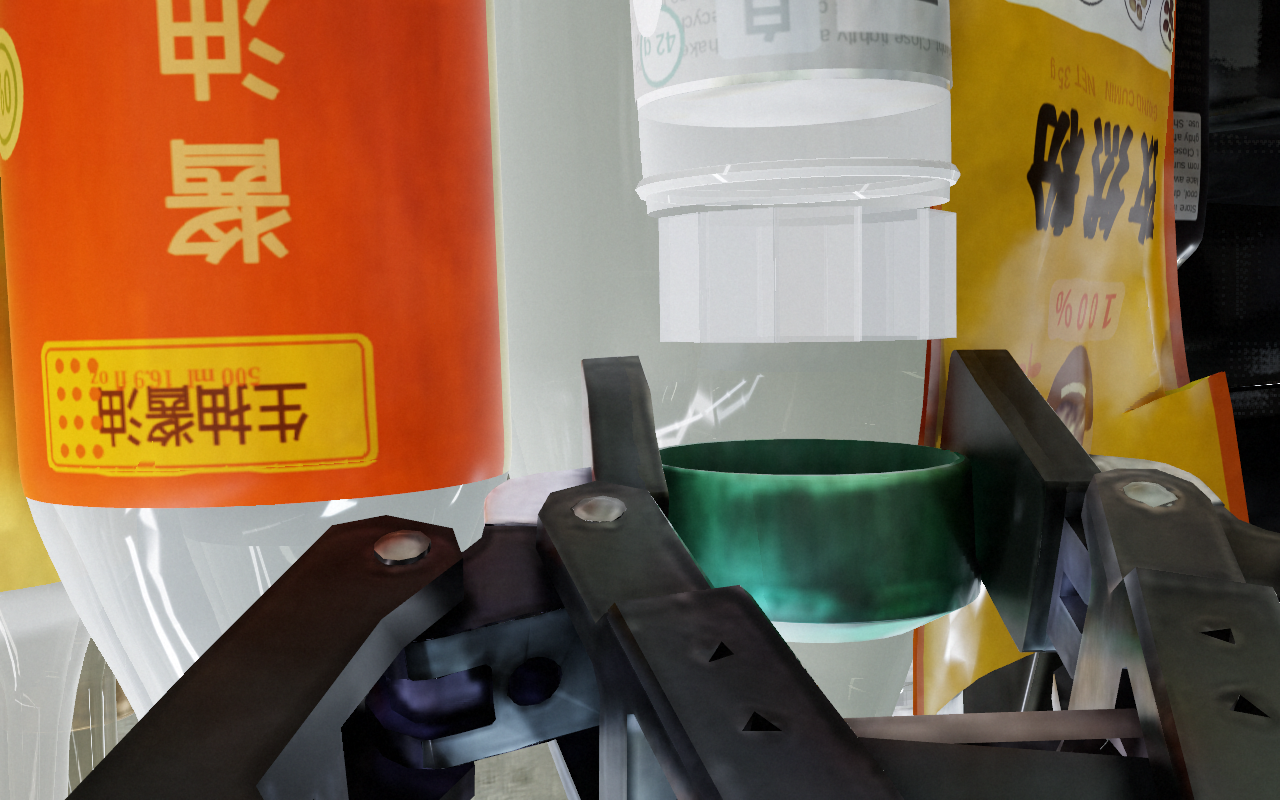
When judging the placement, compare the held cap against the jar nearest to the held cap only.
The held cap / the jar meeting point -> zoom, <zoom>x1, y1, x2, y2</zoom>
<zoom>480, 230, 980, 730</zoom>
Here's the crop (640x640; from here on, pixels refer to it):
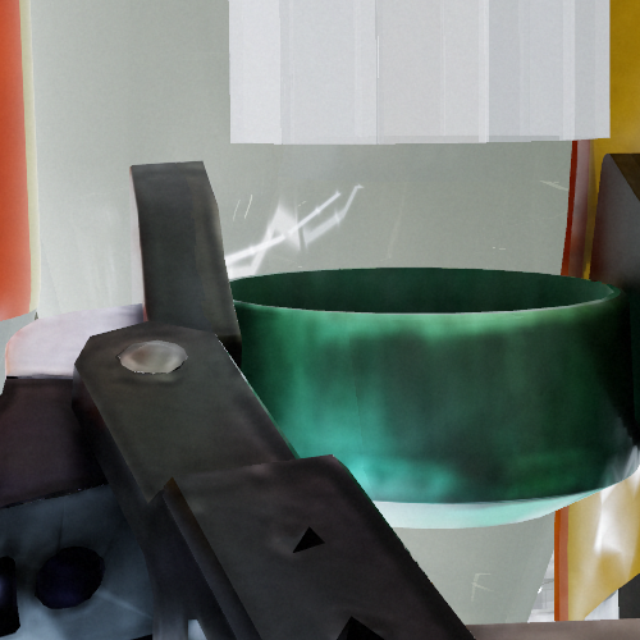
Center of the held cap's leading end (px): (411, 287)
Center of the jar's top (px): (413, 140)
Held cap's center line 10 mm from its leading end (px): (411, 392)
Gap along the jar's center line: 14 mm
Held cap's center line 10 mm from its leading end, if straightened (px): (412, 392)
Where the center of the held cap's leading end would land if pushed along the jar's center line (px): (408, 141)

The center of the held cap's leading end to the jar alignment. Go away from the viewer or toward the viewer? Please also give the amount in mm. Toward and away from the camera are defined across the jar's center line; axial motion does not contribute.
Can't tell exactly from this view: somewhere between 10 mm toward and 12 mm away. I'd look again from closer, or from another side.

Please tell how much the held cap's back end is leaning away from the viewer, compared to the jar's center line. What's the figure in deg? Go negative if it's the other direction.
+0.4

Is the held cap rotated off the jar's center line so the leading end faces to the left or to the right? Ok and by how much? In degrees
0.8° right
